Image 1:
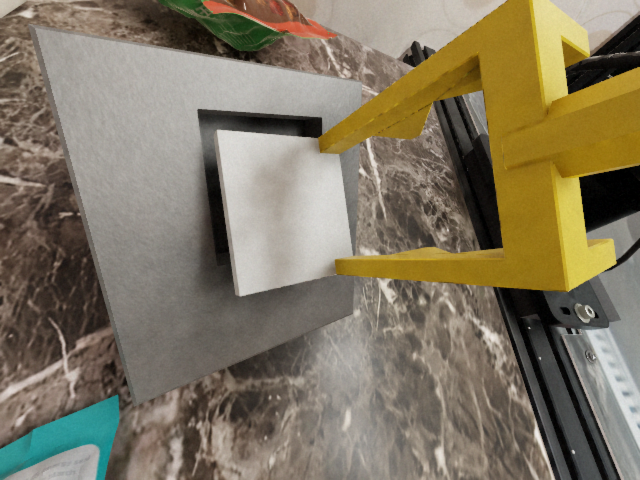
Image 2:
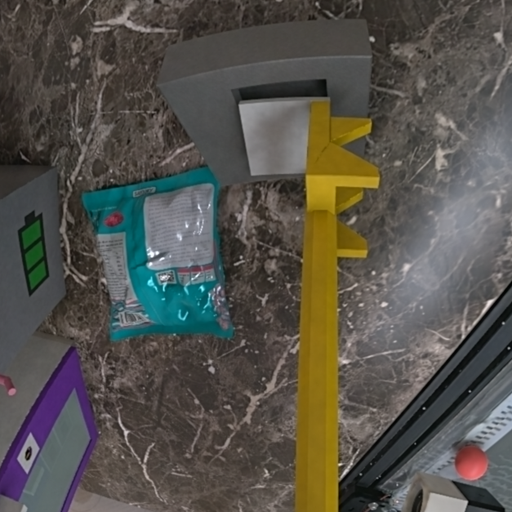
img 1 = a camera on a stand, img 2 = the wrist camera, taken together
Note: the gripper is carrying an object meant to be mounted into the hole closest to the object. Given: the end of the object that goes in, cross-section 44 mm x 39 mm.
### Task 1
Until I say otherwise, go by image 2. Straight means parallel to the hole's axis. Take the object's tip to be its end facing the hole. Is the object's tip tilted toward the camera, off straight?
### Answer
No.

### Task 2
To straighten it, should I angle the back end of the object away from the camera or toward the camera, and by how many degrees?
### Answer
Away from the camera, 19 degrees

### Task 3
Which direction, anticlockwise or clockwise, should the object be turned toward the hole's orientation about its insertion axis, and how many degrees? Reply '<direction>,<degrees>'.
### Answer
anticlockwise,3

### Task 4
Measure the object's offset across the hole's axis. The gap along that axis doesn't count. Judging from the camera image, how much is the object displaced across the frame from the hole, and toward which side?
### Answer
1.4 mm toward the right

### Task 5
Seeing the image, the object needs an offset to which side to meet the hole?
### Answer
The left

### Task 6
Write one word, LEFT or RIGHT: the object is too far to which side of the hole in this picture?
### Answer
RIGHT

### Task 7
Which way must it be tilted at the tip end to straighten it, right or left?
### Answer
left

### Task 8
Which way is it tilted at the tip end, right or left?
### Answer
right

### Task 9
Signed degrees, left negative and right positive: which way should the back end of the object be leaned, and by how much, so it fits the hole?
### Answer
+4°

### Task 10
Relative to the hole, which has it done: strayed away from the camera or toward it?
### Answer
away

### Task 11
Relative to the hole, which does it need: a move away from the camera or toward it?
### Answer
toward
